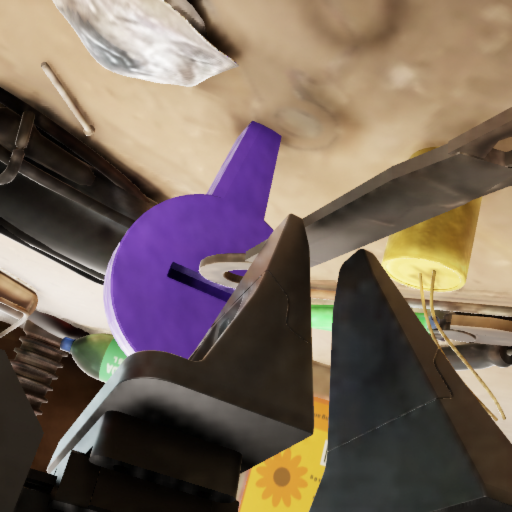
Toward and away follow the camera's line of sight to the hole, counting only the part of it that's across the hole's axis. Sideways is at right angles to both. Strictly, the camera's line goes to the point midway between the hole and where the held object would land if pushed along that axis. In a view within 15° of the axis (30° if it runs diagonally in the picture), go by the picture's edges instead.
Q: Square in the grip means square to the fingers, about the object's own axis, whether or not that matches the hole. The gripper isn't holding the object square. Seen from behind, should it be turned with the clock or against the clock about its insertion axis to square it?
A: It should be turned with the clock.

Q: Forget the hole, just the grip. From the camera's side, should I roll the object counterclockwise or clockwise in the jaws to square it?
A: clockwise

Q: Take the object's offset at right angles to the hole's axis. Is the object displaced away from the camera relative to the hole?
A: No

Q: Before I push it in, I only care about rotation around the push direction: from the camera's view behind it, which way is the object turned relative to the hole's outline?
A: Counterclockwise

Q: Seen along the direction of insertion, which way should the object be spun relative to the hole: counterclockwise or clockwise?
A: It should be spun clockwise.

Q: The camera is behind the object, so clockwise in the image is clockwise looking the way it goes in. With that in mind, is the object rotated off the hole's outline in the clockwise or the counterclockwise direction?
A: It's rotated off in the counterclockwise direction.

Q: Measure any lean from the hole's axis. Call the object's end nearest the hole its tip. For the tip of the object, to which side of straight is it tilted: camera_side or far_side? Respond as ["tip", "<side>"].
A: ["tip", "camera_side"]

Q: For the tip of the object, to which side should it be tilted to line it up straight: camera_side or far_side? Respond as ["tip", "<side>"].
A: ["tip", "far_side"]

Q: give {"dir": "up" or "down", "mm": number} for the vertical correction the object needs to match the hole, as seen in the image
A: {"dir": "up", "mm": 4}

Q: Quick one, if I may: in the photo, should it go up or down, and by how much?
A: Up, 4 mm

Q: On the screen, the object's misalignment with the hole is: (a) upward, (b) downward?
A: (b) downward
